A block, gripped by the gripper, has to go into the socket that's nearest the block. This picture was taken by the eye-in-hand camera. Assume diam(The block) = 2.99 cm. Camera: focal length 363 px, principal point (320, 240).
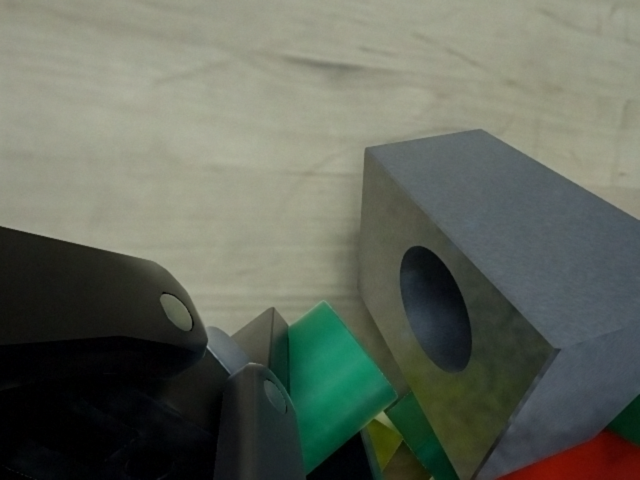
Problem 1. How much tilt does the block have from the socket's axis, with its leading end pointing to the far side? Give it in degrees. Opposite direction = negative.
-12
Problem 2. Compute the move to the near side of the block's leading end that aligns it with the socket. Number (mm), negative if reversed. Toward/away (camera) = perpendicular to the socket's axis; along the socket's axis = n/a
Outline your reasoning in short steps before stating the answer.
Leading end at (359, 346), socket at (430, 308)
Gap along the axis ≈ 18.1 mm
Pushed straight in, it lands at (422, 327)
Its miss has a component of 13.4 px to the far side
Scale that way ≈ 1.68 px/mm
Offset = 13.4 / 1.68 = 8.0 mm
Answer: +8.0
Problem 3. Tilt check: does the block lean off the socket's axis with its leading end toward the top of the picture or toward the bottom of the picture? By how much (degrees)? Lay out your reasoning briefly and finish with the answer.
Leading end at (359, 346)
10 mm back along its center line: (328, 371)
If it were straight, that would be at (322, 356)
The difference has a component of 15.8 px toward the bottom of the picture
At about 4.18 px/mm, that's 15.8 / 4.18 = 3.8 mm
Its rear end leans asin(3.8 / 10) = 22° that way, so its leading end points toward the top of the picture
Answer: Up, 22°
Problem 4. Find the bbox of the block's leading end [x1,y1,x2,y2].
[324, 299, 398, 396]
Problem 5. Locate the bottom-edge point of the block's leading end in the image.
(398, 396)
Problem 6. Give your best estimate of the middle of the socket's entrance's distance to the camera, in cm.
9.6 cm
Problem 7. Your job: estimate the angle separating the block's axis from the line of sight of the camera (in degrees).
89°
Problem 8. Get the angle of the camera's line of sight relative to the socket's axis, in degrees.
64°
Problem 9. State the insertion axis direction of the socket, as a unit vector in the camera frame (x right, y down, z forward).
[0.95, -0.21, 0.22]
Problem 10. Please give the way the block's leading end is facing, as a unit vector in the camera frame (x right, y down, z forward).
[0.79, -0.60, 0.11]
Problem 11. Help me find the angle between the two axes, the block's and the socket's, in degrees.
25°
